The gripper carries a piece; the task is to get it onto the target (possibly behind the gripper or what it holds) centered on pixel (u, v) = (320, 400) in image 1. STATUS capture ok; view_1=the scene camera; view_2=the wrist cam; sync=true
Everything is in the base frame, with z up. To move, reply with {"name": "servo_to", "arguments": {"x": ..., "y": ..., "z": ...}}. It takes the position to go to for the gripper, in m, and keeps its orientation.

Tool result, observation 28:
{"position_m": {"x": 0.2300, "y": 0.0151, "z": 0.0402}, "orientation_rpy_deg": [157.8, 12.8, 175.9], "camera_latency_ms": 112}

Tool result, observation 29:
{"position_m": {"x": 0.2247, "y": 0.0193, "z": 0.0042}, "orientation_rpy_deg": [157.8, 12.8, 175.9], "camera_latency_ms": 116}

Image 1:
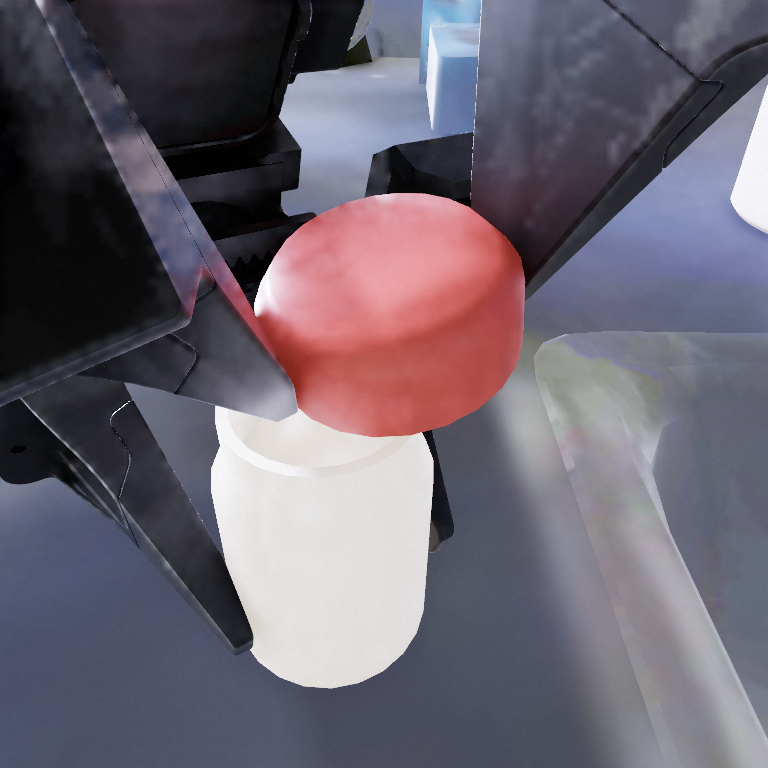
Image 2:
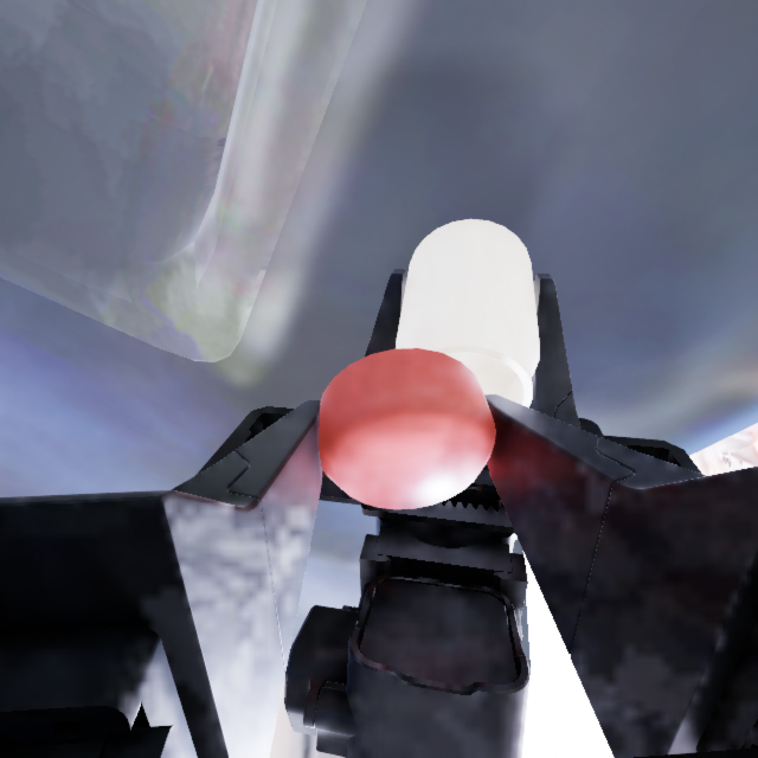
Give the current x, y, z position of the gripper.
{"x": 0.2247, "y": 0.0193, "z": 0.0042}
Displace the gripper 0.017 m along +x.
{"name": "servo_to", "arguments": {"x": 0.2417, "y": 0.0193, "z": 0.0042}}
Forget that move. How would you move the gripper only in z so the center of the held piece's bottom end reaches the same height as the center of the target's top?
{"name": "servo_to", "arguments": {"x": 0.2247, "y": 0.0193, "z": -0.0027}}
